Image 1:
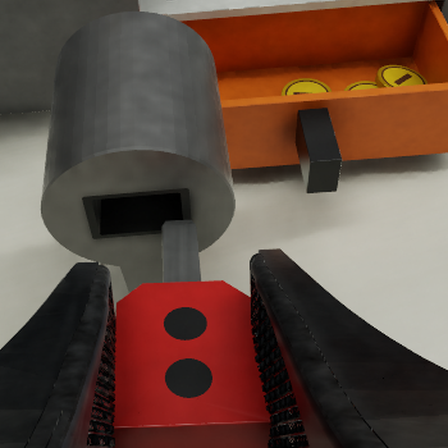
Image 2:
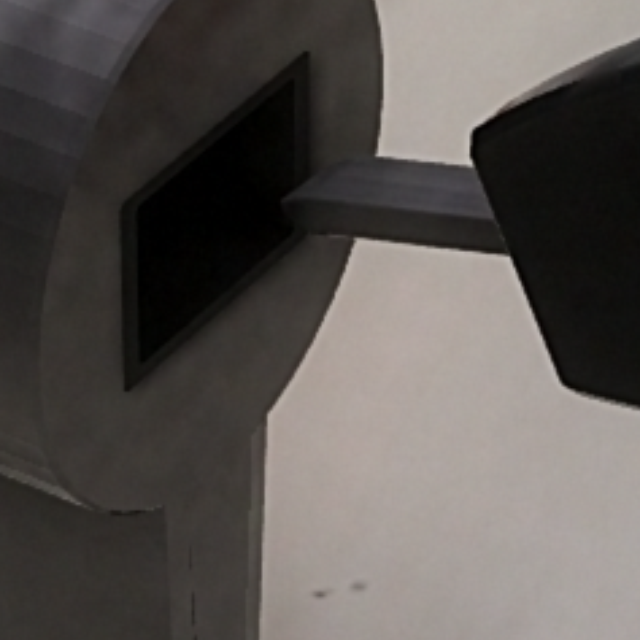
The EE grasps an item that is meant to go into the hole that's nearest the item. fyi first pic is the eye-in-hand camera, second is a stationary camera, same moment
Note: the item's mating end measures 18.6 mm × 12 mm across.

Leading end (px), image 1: (178, 221)
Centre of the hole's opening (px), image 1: (138, 214)
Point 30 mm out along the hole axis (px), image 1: (141, 332)
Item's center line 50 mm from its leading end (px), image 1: (189, 405)
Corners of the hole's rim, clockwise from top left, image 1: (91, 199), (180, 192), (183, 228), (100, 235)
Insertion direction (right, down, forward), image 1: [-0.05, -0.72, 0.69]
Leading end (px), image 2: (303, 190)
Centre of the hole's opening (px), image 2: (217, 220)
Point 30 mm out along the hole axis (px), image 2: (570, 351)
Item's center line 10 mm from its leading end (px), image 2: (414, 202)
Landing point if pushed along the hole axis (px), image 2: (286, 184)
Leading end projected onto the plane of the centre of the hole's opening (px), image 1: (178, 216)
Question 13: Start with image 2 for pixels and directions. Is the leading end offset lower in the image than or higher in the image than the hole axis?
Higher
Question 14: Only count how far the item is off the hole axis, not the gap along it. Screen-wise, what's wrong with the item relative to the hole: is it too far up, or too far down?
It's too far up on the screen.
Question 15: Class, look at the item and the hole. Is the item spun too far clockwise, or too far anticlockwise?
clockwise
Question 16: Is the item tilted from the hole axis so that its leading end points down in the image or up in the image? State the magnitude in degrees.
Down, 11°
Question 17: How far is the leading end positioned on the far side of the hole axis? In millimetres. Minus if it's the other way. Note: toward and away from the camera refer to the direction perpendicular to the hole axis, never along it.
8.4
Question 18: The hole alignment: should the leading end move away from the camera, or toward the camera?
Toward
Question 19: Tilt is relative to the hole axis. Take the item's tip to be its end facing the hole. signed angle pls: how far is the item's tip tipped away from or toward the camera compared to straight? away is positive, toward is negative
+10°
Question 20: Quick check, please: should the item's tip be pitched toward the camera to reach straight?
Yes
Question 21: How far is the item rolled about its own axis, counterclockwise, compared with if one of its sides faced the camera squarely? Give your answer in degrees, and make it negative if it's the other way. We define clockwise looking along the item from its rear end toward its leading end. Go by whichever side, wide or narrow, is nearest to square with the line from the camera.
29
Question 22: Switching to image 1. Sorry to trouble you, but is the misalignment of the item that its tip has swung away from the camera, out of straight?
Yes
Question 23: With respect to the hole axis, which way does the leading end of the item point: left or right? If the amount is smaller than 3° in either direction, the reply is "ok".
ok
